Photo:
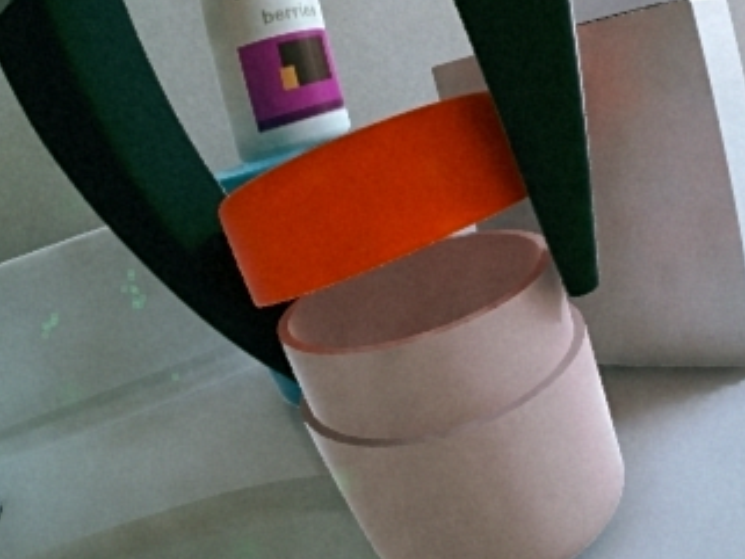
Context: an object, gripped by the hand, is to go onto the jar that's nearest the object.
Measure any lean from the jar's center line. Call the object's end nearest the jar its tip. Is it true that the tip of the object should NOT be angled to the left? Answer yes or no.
no
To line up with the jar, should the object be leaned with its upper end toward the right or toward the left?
Its upper end should be leaned toward the right.
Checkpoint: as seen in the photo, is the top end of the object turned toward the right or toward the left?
left
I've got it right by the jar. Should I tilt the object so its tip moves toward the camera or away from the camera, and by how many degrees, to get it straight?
Tip away from the camera, 10.9°
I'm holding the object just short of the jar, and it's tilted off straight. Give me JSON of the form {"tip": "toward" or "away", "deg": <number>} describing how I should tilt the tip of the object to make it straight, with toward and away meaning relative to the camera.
{"tip": "away", "deg": 10.9}
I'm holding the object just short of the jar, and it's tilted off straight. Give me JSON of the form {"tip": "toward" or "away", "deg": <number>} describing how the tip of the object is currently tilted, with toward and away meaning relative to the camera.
{"tip": "toward", "deg": 10.9}
